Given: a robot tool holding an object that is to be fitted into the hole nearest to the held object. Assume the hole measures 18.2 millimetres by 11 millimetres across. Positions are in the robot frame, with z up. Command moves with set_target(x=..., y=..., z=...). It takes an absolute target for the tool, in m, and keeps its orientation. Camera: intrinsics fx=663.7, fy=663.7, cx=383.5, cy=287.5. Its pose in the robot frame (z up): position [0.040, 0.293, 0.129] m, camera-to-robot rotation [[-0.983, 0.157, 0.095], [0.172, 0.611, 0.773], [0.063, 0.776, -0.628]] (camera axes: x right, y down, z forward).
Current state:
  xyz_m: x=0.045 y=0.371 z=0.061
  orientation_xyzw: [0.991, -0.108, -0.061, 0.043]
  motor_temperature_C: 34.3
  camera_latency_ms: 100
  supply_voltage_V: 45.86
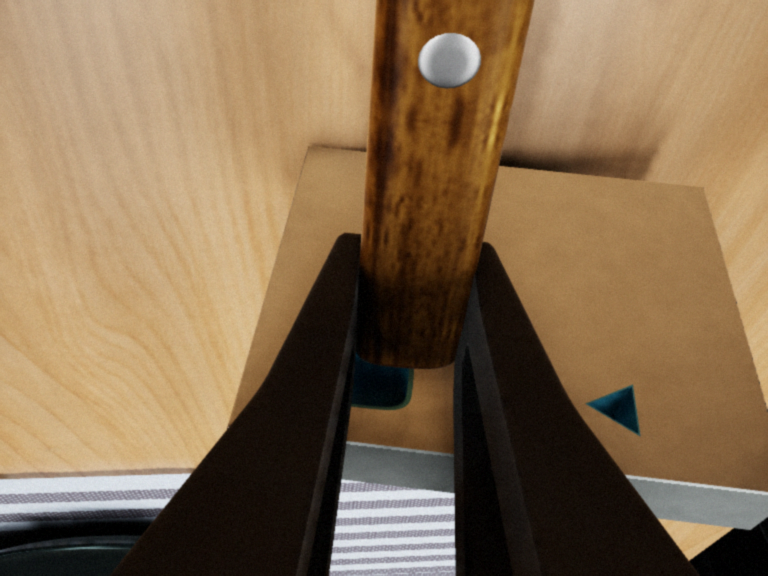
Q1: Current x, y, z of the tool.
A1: x=0.045 y=0.371 z=0.061
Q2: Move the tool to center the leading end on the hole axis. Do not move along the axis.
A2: set_target(x=0.053, y=0.369, z=0.059)
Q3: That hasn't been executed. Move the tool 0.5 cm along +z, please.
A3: set_target(x=0.045, y=0.371, z=0.066)
